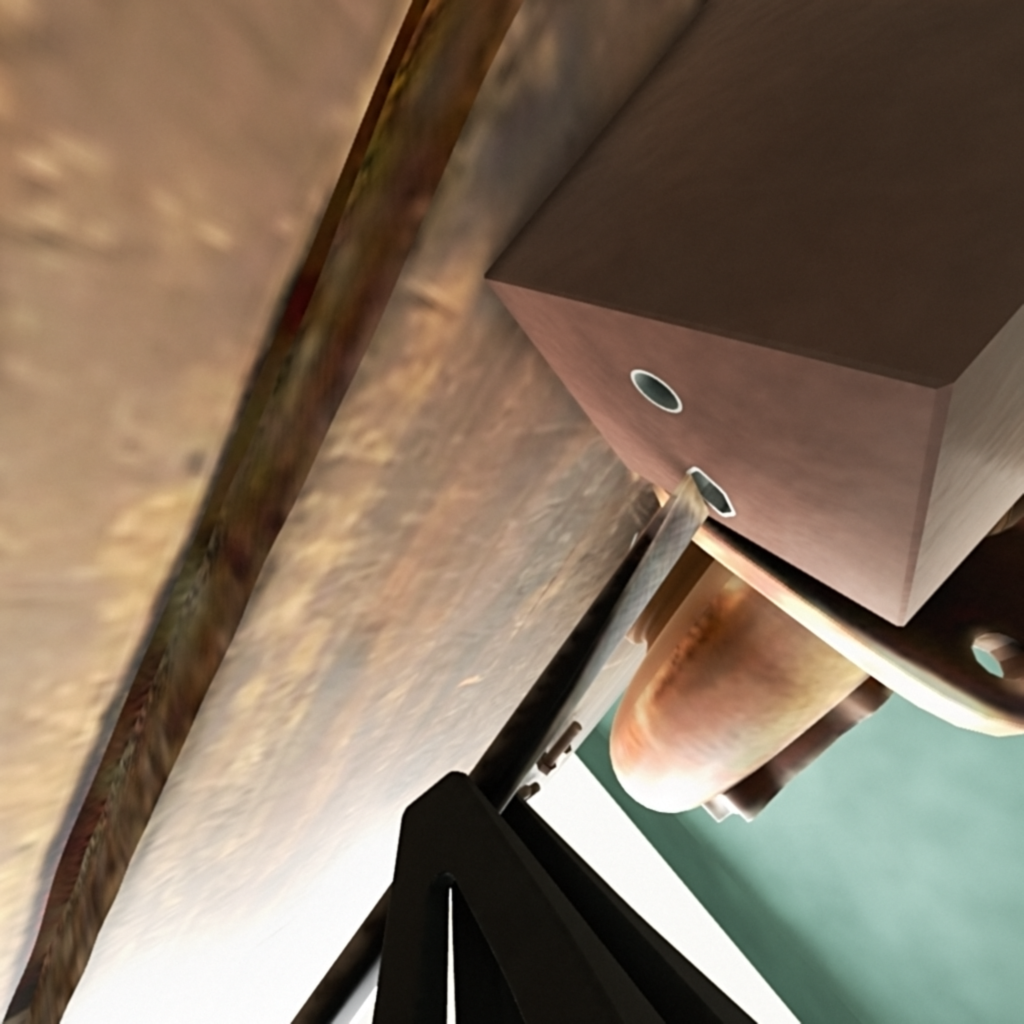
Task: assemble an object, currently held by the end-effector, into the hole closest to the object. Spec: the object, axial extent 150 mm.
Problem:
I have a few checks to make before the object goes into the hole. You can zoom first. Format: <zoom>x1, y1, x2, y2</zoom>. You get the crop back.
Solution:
<zoom>480, 400, 790, 710</zoom>
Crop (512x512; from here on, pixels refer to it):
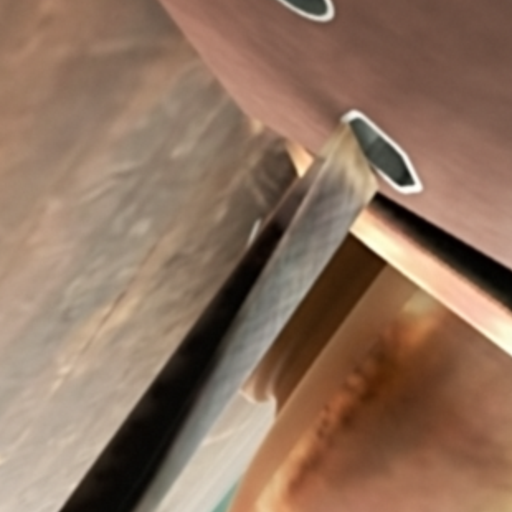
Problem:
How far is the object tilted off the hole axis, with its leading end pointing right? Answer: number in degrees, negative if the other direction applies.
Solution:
-5
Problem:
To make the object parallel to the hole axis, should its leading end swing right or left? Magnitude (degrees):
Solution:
5° right
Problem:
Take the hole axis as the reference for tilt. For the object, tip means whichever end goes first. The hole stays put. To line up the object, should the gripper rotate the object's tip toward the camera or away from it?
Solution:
Rotate the tip 6° toward the camera.
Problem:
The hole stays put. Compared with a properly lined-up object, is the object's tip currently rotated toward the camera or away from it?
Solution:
The tip is rotated 6° away from the camera.
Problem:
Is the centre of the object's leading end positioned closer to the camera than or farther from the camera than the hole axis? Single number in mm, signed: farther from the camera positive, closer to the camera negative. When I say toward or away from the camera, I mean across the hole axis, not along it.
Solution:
2.8
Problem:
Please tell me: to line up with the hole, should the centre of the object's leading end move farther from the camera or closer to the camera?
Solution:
closer
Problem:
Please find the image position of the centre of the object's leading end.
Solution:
(361, 156)
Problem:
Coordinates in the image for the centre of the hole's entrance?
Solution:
(381, 154)
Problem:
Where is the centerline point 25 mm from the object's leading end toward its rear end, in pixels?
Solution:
(249, 312)
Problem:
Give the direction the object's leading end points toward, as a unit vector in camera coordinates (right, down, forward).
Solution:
[0.60, -0.79, 0.09]
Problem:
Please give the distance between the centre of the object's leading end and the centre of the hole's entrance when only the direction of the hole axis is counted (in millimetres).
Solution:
0.9
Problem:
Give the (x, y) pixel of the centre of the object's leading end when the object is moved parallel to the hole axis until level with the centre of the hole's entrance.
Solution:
(365, 150)
